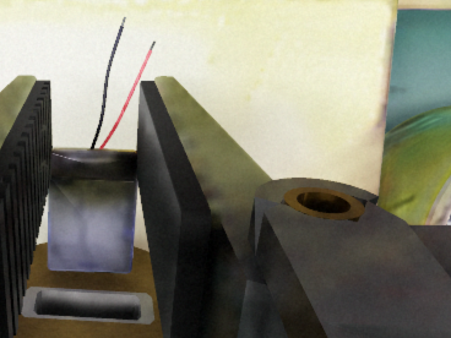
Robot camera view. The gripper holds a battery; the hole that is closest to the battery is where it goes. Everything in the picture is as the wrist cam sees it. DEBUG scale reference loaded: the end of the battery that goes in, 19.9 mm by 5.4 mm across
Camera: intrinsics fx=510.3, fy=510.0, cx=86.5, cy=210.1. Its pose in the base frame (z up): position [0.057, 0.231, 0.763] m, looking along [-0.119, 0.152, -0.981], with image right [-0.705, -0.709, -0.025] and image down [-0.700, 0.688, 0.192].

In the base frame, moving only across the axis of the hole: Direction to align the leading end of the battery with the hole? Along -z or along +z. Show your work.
Move right ≈ 0.0 mm, along [-0.74, -0.67, 0.00]
Move to the far side ≈ -11.5 mm, along [0.19, -0.21, -0.96]
z: 0.0 × 0.0 + -11.5 × -0.96 = 11.0 mm
=> +z

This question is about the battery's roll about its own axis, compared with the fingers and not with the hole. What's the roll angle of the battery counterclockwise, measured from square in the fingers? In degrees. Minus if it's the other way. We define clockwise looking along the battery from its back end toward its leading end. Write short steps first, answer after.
Across its leading end, its midline runs from (47, 266) to (131, 270)
Square in the fingers, that would run from (47, 266) to (131, 270)
So it's rolled about 0°
=> 0

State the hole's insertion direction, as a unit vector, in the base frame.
[-0.64, 0.71, -0.29]

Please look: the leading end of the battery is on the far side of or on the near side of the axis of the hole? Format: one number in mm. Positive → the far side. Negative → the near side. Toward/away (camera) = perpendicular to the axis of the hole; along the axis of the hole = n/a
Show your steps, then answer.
Leading end at (89, 268), hole at (87, 304)
Gap along the axis ≈ 1.7 mm
Pushed straight in, it lands at (89, 274)
Its miss has a component of 29.9 px to the far side
Scale that way ≈ 2.6 px/mm
Offset = 29.9 / 2.6 = 11.5 mm
=> 11.5

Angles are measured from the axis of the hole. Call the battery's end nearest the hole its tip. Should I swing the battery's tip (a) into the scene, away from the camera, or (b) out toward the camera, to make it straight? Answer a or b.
a

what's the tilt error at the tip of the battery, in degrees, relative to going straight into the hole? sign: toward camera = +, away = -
+9°

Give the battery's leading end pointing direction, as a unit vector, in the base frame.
[-0.67, 0.73, -0.14]

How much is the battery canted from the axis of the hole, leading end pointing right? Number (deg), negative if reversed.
1

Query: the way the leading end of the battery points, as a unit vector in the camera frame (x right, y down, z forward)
[-0.04, 0.94, 0.33]

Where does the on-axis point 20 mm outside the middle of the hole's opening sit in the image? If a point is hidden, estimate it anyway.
(92, 225)

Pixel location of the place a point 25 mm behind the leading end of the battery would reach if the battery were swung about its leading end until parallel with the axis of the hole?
(94, 172)
